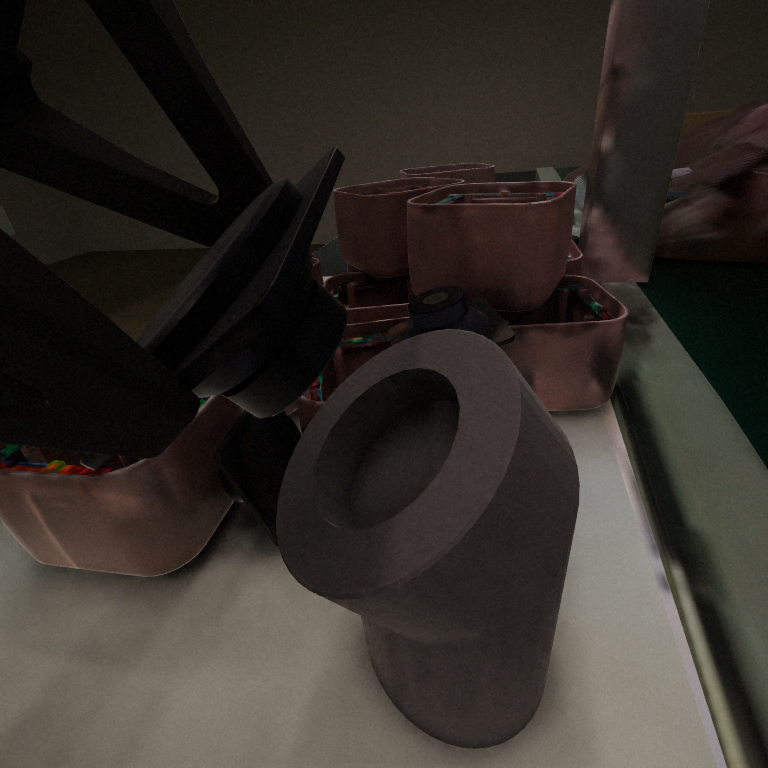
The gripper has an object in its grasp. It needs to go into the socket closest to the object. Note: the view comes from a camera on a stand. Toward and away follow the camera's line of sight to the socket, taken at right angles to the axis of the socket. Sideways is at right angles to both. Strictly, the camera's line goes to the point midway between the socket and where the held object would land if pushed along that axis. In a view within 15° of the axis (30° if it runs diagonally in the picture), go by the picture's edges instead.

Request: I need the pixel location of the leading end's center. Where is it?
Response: [300, 360]

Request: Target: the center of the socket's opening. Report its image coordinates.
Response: [379, 440]

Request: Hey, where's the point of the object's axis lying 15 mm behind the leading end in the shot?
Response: [238, 312]

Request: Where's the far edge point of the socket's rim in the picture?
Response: [345, 410]

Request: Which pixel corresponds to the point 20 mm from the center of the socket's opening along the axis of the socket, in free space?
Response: [322, 392]

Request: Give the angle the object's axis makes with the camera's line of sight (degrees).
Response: 71

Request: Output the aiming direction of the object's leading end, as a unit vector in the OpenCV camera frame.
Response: [0.67, 0.56, 0.49]

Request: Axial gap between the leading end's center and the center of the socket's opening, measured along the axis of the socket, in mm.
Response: 29 mm

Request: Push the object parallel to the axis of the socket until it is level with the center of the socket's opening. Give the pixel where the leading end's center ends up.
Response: [389, 437]

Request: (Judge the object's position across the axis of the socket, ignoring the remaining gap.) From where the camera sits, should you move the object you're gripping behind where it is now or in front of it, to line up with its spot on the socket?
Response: Behind

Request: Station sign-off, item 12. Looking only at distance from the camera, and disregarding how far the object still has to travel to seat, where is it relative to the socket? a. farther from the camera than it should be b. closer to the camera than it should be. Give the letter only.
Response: b

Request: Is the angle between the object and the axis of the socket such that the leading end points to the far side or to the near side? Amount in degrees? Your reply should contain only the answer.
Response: 3° to the near side

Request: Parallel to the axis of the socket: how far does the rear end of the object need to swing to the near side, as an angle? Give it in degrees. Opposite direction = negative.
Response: +3

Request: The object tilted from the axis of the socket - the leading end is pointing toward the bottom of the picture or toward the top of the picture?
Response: up

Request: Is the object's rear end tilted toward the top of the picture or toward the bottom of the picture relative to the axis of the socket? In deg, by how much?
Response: 3° down
